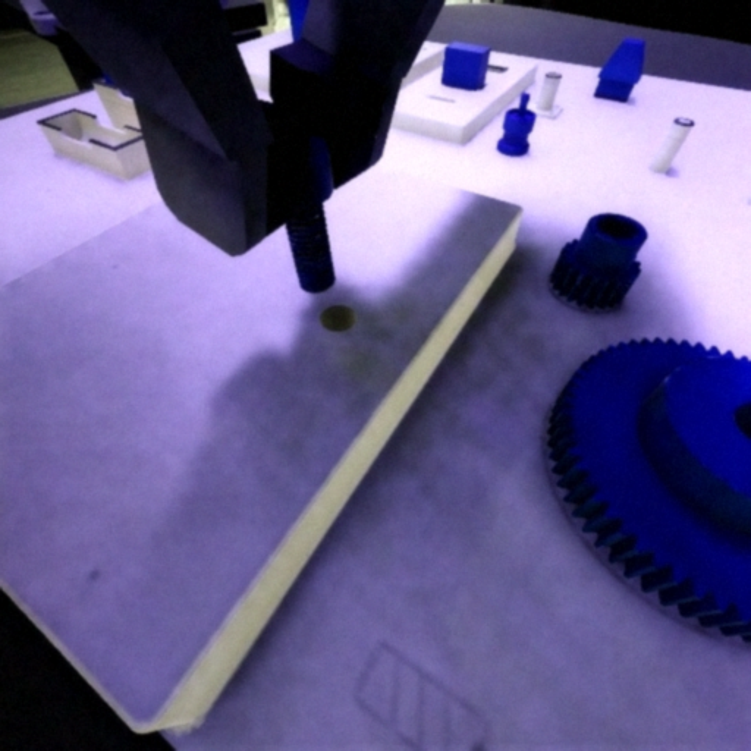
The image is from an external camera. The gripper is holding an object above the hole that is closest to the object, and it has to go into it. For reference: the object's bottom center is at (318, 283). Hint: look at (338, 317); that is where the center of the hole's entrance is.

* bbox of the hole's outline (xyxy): [319, 305, 356, 331]
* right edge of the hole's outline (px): (356, 315)
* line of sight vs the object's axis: 55 deg
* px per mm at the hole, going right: 4.1
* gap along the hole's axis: 9.2 mm
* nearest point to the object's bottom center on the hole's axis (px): (335, 288)
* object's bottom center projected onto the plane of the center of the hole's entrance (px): (322, 312)
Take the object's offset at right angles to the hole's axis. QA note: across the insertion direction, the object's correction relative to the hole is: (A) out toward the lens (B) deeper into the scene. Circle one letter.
A
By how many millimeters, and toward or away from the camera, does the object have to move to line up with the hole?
2.4 mm toward the camera.
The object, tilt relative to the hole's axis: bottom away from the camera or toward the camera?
toward
